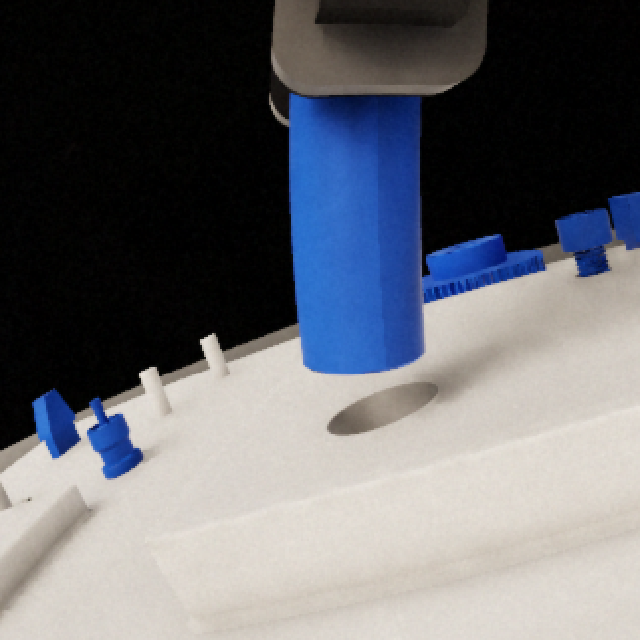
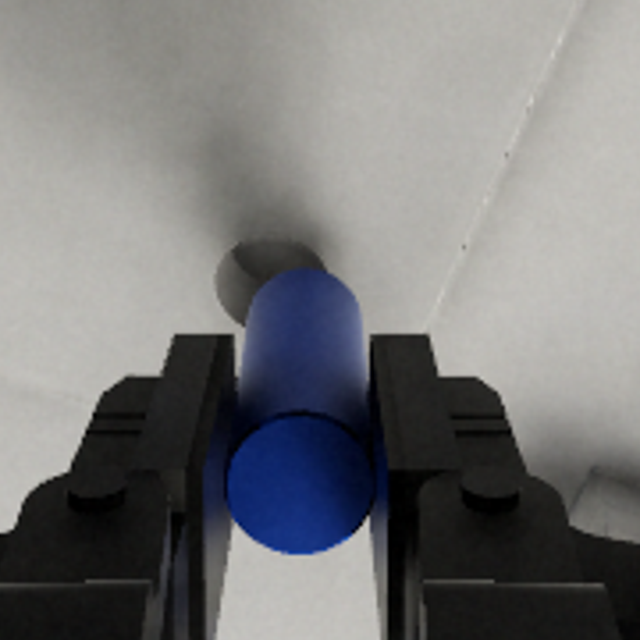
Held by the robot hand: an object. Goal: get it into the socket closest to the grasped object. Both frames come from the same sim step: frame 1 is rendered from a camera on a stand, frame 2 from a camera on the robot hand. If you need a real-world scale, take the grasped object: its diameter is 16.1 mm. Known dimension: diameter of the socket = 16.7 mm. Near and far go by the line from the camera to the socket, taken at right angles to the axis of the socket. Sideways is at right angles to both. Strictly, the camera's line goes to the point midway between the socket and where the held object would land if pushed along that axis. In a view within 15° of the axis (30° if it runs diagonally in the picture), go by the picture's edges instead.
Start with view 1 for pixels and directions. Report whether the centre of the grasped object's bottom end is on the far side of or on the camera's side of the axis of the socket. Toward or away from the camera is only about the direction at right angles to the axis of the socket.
camera's side
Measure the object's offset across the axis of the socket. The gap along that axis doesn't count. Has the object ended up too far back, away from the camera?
No
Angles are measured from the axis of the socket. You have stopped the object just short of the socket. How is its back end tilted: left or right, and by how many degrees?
Right, 14°
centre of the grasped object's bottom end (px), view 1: [364, 357]
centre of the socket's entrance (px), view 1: [381, 406]
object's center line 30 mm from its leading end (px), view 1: [355, 119]
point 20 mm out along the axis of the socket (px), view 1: [336, 270]
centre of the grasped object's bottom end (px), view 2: [304, 322]
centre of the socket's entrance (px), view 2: [272, 286]
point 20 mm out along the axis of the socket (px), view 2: [255, 365]
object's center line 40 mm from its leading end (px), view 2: [301, 447]
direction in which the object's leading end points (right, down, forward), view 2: [-0.01, -0.16, 0.99]
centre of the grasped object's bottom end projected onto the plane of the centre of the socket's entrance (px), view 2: [310, 290]
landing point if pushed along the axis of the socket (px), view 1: [385, 417]
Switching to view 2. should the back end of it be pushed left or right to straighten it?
left
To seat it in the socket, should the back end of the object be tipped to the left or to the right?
left
